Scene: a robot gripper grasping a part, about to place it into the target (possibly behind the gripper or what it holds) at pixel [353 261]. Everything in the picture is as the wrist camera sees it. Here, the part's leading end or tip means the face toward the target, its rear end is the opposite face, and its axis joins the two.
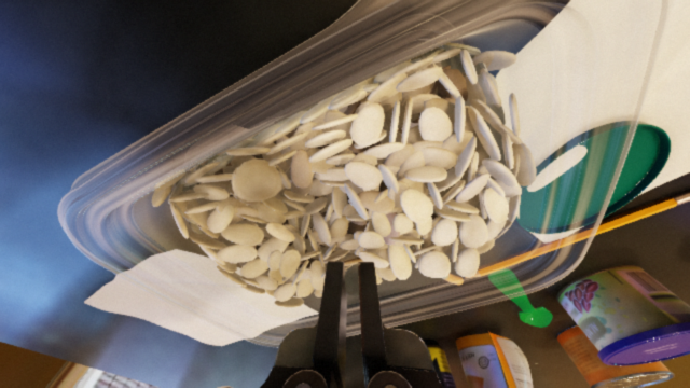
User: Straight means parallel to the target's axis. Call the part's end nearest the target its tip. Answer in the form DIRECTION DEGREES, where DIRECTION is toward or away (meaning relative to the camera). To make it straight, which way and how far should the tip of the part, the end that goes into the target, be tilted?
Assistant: toward 7

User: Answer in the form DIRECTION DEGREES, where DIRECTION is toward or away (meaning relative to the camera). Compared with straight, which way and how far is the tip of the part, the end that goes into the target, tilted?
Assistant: away 7

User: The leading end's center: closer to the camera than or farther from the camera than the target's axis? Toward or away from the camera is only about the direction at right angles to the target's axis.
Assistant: Farther

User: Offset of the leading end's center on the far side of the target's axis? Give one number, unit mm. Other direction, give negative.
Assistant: 9.0
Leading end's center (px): (355, 278)
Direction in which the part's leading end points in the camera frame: [-0.04, -0.51, 0.86]
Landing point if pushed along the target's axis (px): (355, 274)
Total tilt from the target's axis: 7 deg
